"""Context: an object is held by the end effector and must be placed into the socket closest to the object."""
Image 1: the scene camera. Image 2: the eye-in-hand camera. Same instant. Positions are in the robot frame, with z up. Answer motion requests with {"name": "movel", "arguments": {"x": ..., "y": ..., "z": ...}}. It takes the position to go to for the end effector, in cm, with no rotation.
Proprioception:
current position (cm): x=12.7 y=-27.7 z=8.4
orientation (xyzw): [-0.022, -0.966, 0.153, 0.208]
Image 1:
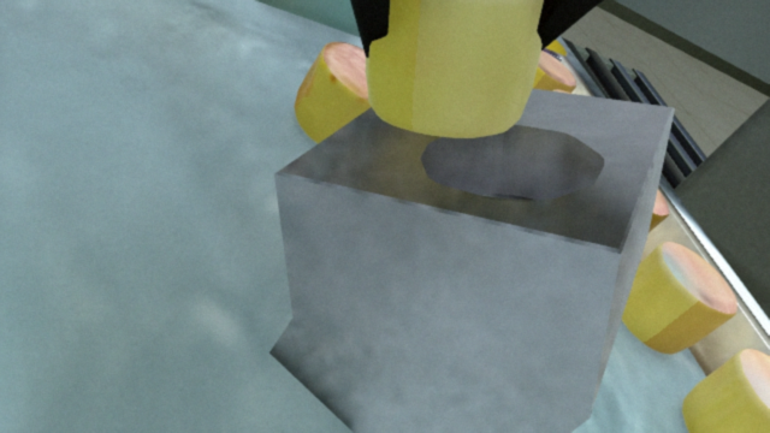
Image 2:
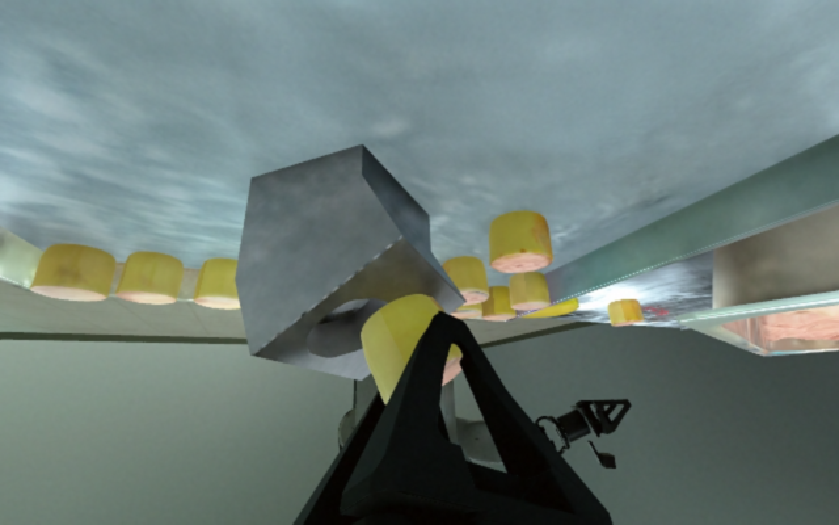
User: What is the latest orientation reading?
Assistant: [-0.022, -0.966, 0.153, 0.208]
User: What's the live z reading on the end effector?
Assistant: 8.4 cm
